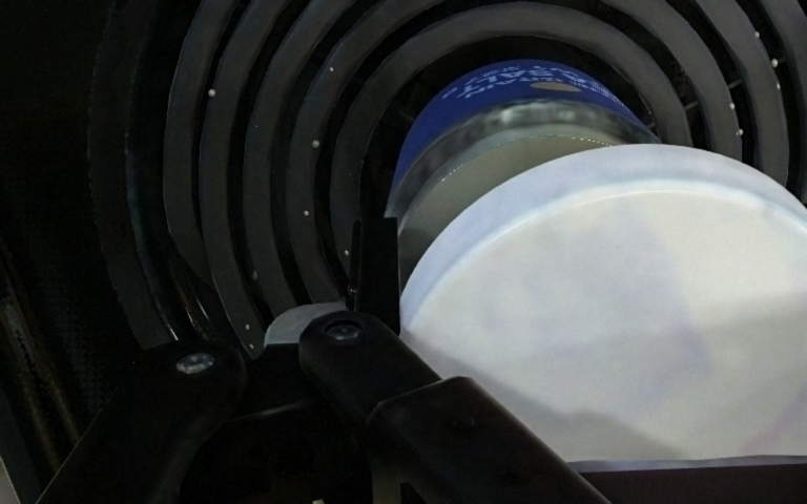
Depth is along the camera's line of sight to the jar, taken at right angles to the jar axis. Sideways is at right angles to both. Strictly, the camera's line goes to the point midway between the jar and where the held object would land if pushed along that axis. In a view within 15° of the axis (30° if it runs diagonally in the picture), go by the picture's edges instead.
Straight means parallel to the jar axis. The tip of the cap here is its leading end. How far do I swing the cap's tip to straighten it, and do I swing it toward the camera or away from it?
14.0°, away from the camera
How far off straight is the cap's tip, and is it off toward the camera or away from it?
14.0°, toward the camera
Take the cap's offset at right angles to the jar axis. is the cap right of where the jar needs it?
yes
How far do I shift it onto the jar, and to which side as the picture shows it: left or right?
7 mm to the left
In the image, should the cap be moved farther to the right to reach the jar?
No
